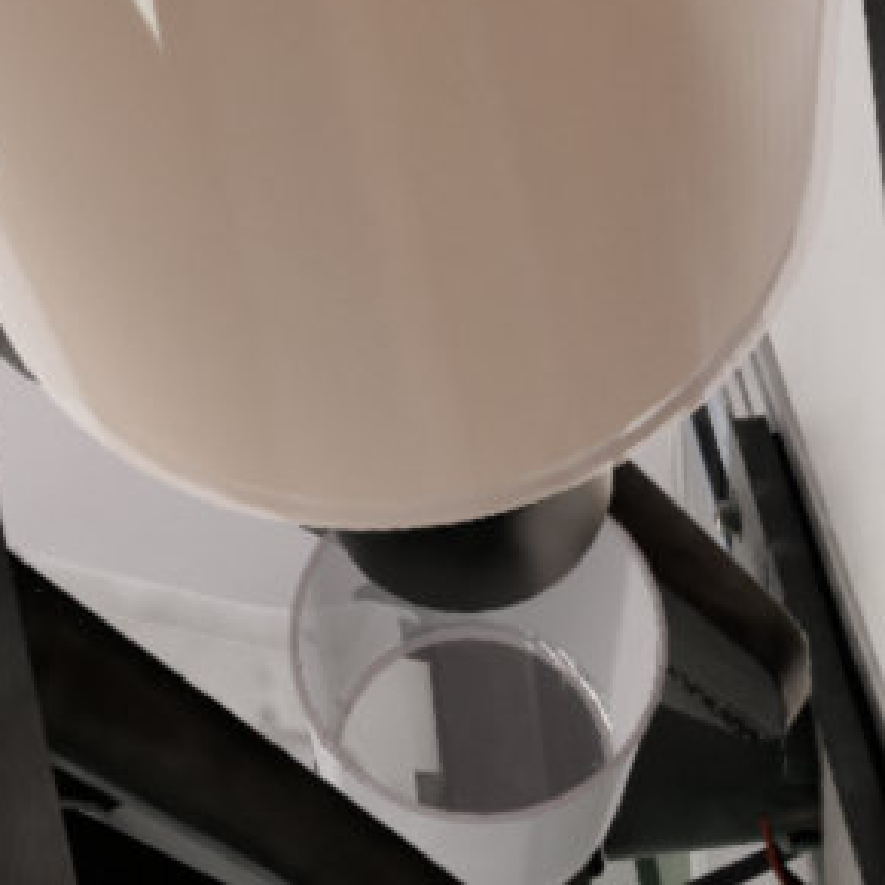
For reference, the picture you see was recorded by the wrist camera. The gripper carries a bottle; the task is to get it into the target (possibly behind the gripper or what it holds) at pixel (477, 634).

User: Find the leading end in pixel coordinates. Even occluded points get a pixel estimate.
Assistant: (470, 487)
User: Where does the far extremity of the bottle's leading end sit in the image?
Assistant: (476, 358)
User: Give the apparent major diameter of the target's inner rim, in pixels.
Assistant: 361 px
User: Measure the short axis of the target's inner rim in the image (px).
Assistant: 336 px
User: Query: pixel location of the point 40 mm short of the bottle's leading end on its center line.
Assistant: (389, 120)
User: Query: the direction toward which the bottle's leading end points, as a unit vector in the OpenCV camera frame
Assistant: [0.13, 0.50, 0.86]
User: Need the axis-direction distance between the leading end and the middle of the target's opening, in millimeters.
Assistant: 11.2 mm
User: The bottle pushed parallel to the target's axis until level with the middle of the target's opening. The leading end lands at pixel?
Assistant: (467, 561)
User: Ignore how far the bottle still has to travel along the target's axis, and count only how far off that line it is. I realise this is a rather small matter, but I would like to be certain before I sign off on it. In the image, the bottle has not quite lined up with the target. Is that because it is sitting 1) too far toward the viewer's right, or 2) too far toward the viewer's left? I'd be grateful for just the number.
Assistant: 2
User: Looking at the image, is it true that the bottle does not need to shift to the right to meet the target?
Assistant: No
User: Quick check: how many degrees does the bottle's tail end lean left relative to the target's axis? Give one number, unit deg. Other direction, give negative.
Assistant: 6
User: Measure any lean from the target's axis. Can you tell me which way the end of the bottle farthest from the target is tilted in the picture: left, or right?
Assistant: Left
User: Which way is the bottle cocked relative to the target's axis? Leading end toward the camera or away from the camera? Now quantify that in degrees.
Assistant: away, 1°
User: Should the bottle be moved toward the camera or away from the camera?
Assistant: toward the camera
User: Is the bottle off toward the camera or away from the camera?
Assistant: away from the camera
